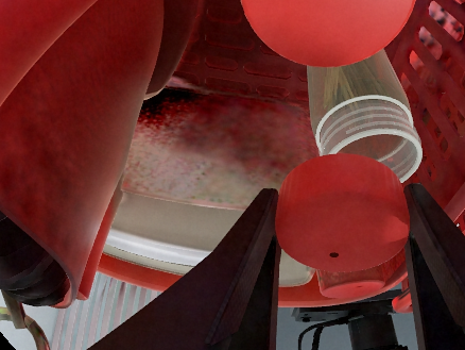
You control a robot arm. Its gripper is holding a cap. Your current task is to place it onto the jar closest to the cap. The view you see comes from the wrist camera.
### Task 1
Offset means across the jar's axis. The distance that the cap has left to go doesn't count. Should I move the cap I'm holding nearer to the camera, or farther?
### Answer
I should move it nearer.
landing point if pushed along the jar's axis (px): (339, 187)
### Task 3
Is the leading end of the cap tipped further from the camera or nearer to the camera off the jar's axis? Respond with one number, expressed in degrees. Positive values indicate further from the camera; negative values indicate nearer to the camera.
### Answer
13
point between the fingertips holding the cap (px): (341, 198)
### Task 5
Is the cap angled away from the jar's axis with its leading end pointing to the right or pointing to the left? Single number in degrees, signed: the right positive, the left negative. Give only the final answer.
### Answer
4
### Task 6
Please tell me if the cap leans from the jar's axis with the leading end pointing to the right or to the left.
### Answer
right
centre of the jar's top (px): (374, 166)
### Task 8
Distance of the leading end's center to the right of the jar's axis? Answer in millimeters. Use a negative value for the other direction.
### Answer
-13.3
